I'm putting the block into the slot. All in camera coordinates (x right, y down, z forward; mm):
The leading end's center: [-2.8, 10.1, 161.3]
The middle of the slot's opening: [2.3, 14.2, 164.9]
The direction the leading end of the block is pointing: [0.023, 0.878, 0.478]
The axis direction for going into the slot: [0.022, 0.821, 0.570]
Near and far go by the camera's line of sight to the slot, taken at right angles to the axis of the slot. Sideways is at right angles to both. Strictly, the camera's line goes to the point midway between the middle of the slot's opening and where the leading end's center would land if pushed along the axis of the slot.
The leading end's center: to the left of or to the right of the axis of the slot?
Left
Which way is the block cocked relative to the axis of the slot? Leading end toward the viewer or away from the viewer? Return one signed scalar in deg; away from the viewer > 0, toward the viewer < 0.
-6
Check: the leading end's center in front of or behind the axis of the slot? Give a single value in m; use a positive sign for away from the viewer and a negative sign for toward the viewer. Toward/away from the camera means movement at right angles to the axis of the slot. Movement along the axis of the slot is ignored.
0.000
